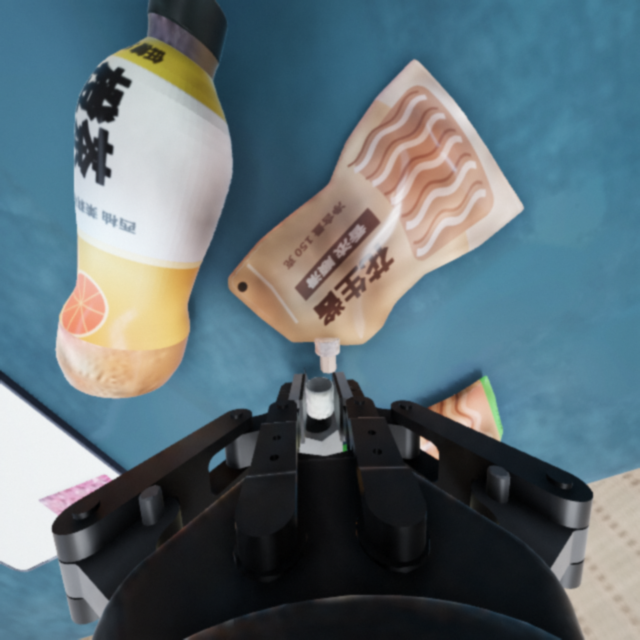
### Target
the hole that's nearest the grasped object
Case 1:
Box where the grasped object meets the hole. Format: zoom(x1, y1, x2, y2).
zoom(260, 360, 360, 460)
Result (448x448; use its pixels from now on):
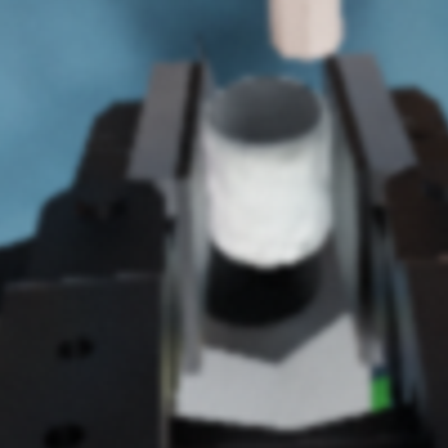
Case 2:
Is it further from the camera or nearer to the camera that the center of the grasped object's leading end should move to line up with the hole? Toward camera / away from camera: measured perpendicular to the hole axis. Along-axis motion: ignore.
Further
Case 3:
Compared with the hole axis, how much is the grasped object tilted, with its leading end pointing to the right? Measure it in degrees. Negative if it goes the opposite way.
-1
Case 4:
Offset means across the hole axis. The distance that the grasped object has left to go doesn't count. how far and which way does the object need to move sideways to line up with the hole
2.4 mm left
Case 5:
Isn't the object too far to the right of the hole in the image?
Yes
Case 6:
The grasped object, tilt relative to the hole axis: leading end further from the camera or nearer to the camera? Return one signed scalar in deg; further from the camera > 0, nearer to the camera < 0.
+2
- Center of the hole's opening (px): [254, 273]
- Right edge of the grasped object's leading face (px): [331, 222]
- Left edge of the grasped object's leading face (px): [208, 229]
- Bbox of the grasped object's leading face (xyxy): [208, 183, 331, 272]
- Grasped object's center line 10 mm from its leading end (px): [267, 166]
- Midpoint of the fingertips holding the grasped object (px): [268, 149]
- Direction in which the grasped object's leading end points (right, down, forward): [0.03, 0.92, 0.40]
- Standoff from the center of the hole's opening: 9.7 mm
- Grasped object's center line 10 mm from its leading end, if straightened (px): [266, 165]
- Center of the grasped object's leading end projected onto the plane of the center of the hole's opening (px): [273, 282]
